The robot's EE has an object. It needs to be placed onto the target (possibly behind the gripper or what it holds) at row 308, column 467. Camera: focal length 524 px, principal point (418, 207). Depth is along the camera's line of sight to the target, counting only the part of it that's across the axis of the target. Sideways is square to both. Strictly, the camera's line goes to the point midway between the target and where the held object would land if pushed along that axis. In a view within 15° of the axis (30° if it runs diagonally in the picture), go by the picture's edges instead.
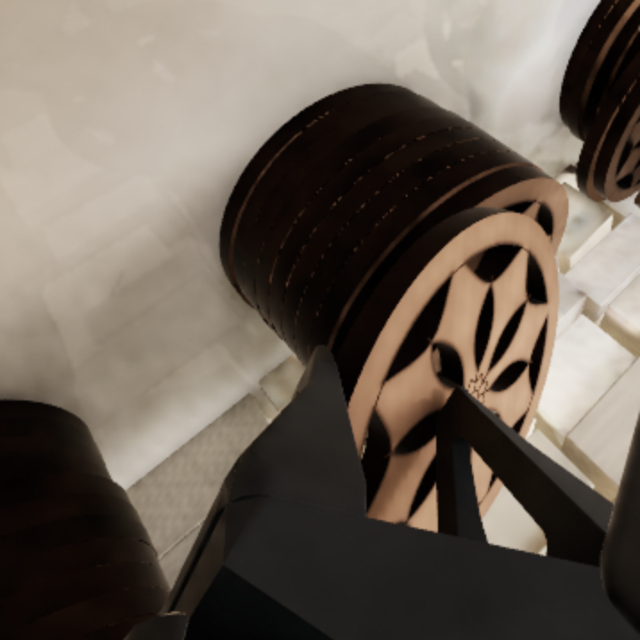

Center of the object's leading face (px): (450, 388)
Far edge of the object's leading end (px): (509, 423)
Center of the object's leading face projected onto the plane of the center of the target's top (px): (403, 337)
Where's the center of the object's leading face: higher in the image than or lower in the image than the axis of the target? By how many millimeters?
Lower, 27.3 mm
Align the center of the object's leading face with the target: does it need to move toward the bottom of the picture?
No
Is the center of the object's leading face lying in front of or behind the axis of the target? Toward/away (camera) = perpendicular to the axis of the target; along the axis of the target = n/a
In front
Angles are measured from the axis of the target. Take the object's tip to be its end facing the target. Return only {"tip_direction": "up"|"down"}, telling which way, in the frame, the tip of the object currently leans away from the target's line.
{"tip_direction": "down"}
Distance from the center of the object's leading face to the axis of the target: 40.0 mm
